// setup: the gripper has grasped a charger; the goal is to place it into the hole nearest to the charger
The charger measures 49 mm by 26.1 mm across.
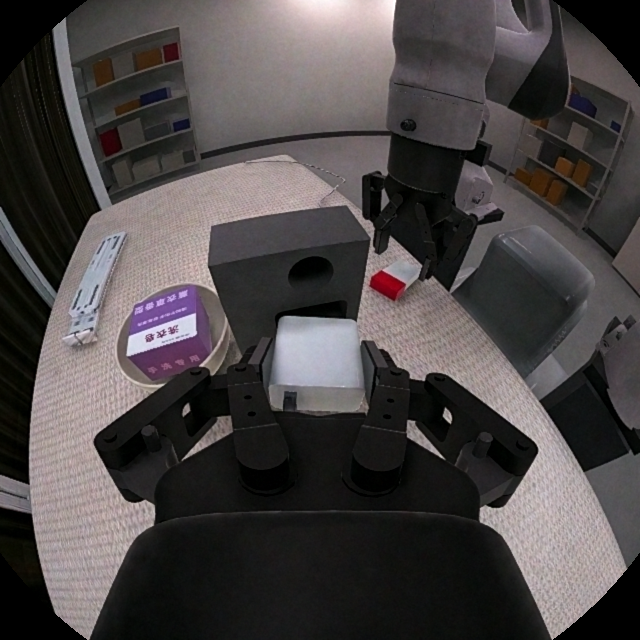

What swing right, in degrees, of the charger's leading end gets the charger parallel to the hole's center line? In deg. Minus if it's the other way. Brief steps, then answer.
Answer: Leading end at (317, 332)
50 mm back along its center line: (316, 400)
If it were straight, that would be at (340, 403)
The difference has a component of 21.8 px left
At about 1.88 px/mm, that's 21.8 / 1.88 = 11.6 mm
Its back end leans asin(11.6 / 50) = 13° that way, so its leading end points right
Final answer: -13
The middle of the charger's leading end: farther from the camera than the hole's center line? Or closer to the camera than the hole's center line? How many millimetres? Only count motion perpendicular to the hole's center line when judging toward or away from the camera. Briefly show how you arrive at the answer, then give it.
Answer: Leading end at (317, 332), hole at (312, 318)
Gap along the axis ≈ 15.1 mm
Pushed straight in, it lands at (311, 314)
Its miss has a component of 4.3 px closer to the camera
Scale that way ≈ 0.92 px/mm
Offset = 4.3 / 0.92 = 4.7 mm
Final answer: 4.7 mm closer
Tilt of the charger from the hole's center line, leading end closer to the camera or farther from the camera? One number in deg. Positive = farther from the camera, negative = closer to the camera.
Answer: 11
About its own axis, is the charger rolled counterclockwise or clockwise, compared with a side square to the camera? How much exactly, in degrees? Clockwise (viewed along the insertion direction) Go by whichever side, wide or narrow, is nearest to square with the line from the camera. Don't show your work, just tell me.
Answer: 3° clockwise
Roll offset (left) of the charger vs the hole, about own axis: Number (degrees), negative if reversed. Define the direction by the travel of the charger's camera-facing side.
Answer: -4
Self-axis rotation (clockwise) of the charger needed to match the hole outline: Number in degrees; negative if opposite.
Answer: -4
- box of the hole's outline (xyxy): [273, 298, 348, 337]
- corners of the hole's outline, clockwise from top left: (273, 313), (348, 298), (345, 323), (278, 337)
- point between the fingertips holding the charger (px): (317, 357)
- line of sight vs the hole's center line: 52°
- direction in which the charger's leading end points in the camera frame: [0.01, -0.69, 0.73]
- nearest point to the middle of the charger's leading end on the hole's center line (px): (317, 336)
